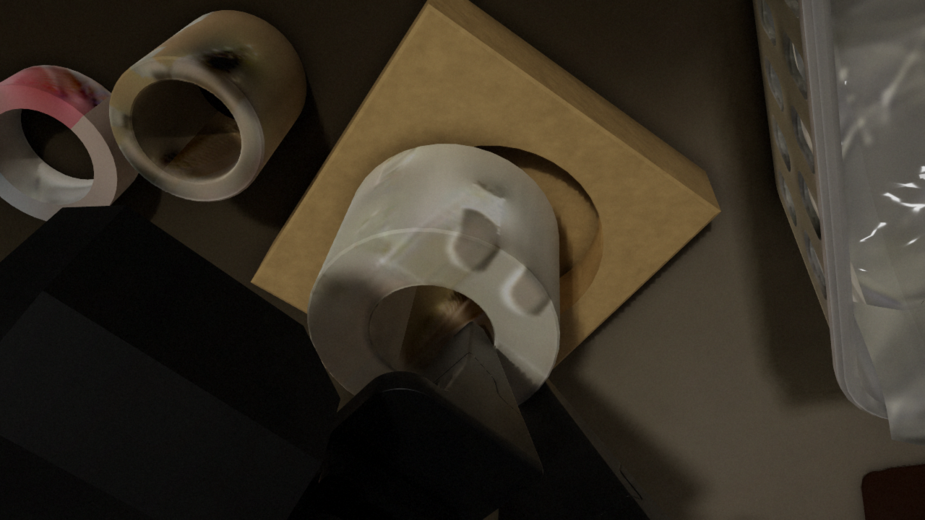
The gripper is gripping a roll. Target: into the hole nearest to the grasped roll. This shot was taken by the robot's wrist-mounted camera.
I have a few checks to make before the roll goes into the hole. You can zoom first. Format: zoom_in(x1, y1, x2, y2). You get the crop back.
zoom_in(130, 0, 650, 520)
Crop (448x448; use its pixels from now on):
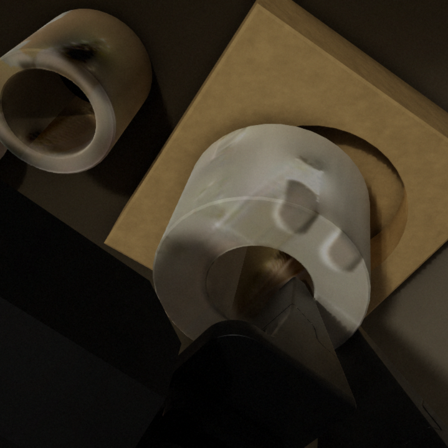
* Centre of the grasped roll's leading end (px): x=277, y=207
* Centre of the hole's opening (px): x=311, y=212
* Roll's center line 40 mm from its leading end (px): x=260, y=286
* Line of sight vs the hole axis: 33°
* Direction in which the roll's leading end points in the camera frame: [0.10, -0.56, 0.82]
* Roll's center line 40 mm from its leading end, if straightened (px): x=262, y=285
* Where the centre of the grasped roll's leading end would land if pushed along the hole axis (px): x=279, y=196
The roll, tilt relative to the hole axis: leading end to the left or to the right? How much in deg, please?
Right, 1°
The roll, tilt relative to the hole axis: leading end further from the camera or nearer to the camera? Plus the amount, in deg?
Nearer, 1°
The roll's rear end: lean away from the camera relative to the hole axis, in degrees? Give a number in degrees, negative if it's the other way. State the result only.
1
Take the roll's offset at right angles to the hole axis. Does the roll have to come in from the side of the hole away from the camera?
No
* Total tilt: 1°
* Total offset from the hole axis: 12 mm
